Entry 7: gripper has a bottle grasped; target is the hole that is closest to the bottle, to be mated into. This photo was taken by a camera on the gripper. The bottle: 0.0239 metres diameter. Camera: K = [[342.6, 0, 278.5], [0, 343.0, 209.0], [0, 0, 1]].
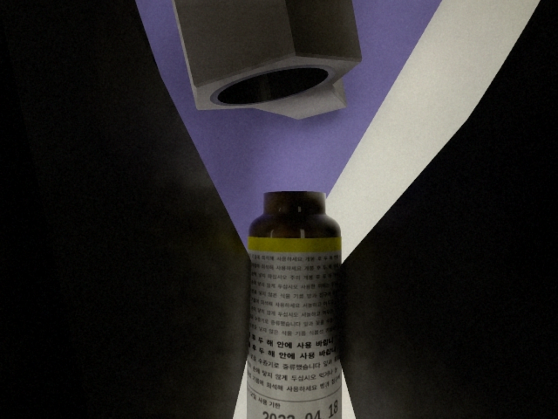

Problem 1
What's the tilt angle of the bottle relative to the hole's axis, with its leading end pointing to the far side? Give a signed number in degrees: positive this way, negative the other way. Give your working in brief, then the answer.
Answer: If it were straight, the bottle would be seen about 94° from end-on
It's seen about 85° from end-on
Its back end leans 94 - 85 = 9° to the near side, so its leading end points to the far side
Answer: 9
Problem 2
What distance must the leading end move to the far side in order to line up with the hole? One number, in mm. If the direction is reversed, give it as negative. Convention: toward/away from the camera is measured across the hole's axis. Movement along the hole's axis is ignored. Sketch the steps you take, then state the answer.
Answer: Leading end at (294, 193), hole at (272, 88)
Gap along the axis ≈ 27.7 mm
Pushed straight in, it lands at (272, 85)
Its miss has a component of 3.0 px to the near side
Scale that way ≈ 0.94 px/mm
Offset = 3.0 / 0.94 = 3.2 mm
Answer: 3.2
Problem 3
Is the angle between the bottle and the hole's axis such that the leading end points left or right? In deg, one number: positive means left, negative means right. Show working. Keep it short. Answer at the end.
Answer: Leading end at (294, 193)
50 mm back along its center line: (294, 390)
If it were straight, that would be at (330, 371)
The difference has a component of 38.1 px left
At about 3.78 px/mm, that's 38.1 / 3.78 = 10.1 mm
Its back end leans asin(10.1 / 50) = 12° that way, so its leading end points right
Answer: -12
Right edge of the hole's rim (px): (328, 75)
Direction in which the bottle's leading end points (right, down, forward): [0.00, -1.00, 0.03]
